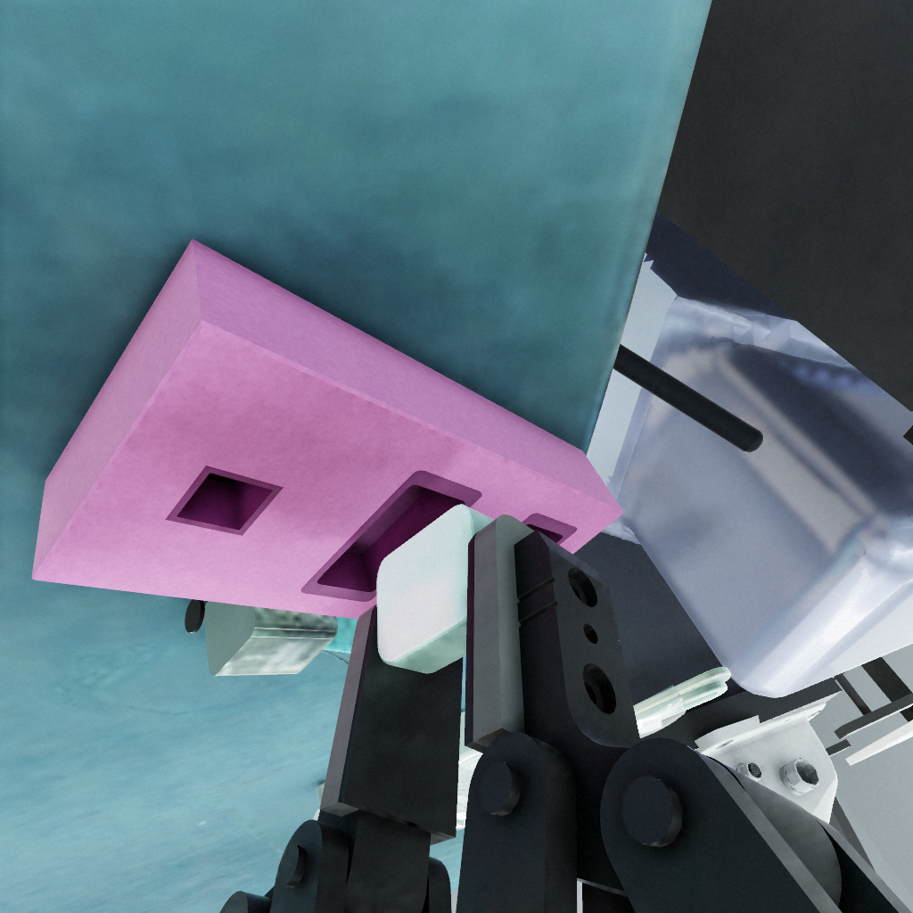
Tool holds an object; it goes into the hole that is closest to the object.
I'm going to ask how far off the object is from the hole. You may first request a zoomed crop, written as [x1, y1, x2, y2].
[210, 400, 640, 830]
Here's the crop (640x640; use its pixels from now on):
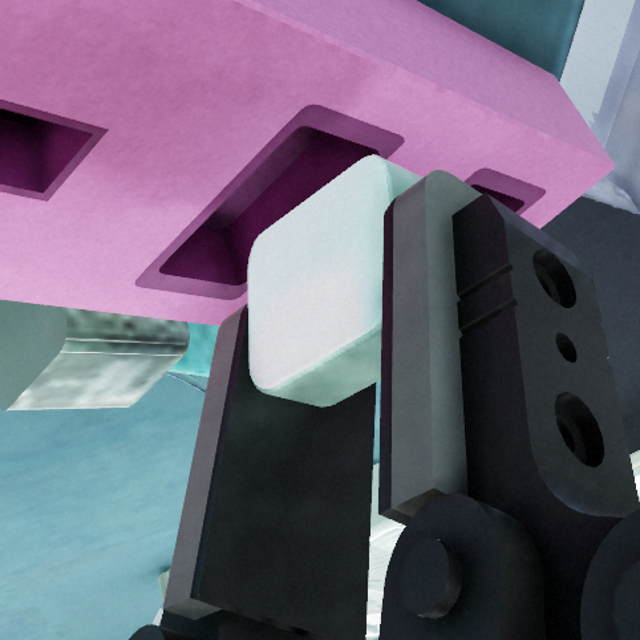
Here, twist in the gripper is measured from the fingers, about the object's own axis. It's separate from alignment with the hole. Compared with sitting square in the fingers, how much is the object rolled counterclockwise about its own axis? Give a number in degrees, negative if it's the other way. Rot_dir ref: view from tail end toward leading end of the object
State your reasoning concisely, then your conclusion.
Across its leading end, its midline runs from (308, 198) to (364, 222)
Square in the fingers, that would run from (307, 198) to (364, 222)
So it's rolled about 0°
Answer: 0
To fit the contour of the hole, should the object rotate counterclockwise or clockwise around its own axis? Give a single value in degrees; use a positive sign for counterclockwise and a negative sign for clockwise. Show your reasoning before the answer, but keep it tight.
Across its leading end, its midline runs from (308, 198) to (364, 222)
Matched to the hole, that would run from (308, 197) to (363, 223)
So it's rolled about 2° counterclockwise
Answer: -2
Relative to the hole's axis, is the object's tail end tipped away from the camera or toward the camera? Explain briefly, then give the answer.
If it were straight, the object would be seen about 58° from end-on
It's seen about 56° from end-on
Its tail end leans 58 - 56 = 2° toward the camera, so its leading end points away from the camera
Answer: Toward
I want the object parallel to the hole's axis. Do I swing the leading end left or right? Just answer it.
Left
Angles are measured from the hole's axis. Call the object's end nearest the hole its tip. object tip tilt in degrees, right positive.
15
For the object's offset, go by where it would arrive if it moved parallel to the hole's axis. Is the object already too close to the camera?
Yes
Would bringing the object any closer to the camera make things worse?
Yes
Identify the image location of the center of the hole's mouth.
(267, 212)
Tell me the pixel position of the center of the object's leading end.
(336, 210)
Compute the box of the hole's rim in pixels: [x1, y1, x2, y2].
[154, 123, 383, 286]
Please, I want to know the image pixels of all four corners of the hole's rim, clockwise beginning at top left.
(300, 123), (383, 152), (240, 286), (154, 272)
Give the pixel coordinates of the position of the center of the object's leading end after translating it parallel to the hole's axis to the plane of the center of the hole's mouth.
(318, 165)
